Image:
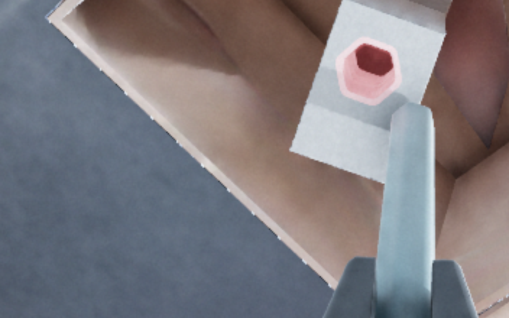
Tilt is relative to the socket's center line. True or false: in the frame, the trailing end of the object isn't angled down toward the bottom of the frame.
False
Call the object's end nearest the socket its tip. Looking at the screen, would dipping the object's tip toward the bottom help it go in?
Yes
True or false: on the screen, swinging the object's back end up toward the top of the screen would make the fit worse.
False
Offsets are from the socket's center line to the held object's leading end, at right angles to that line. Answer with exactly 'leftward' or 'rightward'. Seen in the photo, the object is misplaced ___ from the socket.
rightward
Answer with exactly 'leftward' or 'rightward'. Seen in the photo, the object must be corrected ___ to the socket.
leftward
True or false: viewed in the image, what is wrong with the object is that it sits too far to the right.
True
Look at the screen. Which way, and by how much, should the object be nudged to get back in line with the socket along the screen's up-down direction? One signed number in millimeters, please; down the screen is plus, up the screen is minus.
-9.9 mm
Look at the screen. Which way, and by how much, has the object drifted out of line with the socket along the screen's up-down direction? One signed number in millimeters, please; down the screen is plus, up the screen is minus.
+9.9 mm
